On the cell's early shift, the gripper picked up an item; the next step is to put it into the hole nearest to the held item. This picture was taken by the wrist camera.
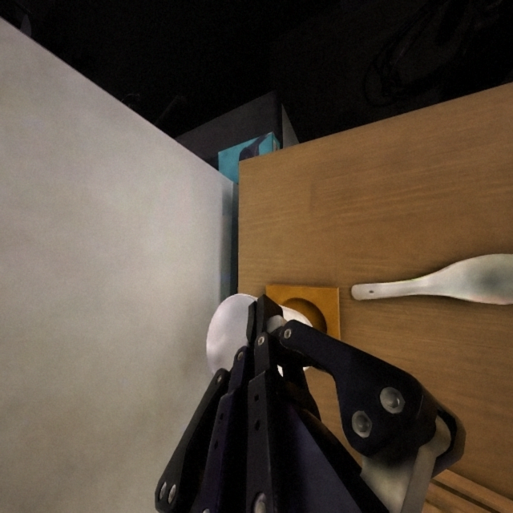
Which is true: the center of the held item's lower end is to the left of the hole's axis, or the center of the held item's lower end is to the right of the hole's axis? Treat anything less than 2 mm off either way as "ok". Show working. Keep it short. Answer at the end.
Leading end at (289, 339), hole at (299, 324)
Gap along the axis ≈ 38.9 mm
Pushed straight in, it lands at (298, 328)
Its miss has a component of 0.7 px to the left
Scale that way ≈ 0.78 px/mm
Offset = 0.7 / 0.78 = 0.9 mm
Answer: ok

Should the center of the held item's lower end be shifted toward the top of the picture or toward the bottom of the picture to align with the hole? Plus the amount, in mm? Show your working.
Leading end at (289, 339), hole at (299, 324)
Gap along the axis ≈ 38.9 mm
Pushed straight in, it lands at (298, 328)
Its miss has a component of 4.7 px toward the bottom of the picture
Scale that way ≈ 0.79 px/mm
Offset = 4.7 / 0.79 = 5.9 mm
Answer: 5.9 mm up

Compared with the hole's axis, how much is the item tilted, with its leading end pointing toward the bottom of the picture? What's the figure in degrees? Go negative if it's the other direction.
17
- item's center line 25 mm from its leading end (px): (276, 339)
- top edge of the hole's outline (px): (298, 297)
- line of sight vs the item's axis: 30°
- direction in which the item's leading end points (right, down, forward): [0.63, 0.32, 0.71]
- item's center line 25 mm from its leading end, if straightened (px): (281, 349)
